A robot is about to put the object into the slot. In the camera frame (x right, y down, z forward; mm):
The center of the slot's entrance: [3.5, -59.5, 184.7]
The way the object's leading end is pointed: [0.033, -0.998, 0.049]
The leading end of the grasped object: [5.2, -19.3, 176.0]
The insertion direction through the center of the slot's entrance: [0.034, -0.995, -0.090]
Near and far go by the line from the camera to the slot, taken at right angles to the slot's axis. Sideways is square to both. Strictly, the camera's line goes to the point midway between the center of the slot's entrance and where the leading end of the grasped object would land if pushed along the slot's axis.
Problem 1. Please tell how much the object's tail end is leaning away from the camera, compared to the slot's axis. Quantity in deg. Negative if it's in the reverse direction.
-8
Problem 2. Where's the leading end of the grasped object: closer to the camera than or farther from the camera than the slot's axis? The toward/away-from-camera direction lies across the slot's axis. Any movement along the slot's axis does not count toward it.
Closer
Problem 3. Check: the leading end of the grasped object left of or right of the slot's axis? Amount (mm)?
Right, 3.2 mm
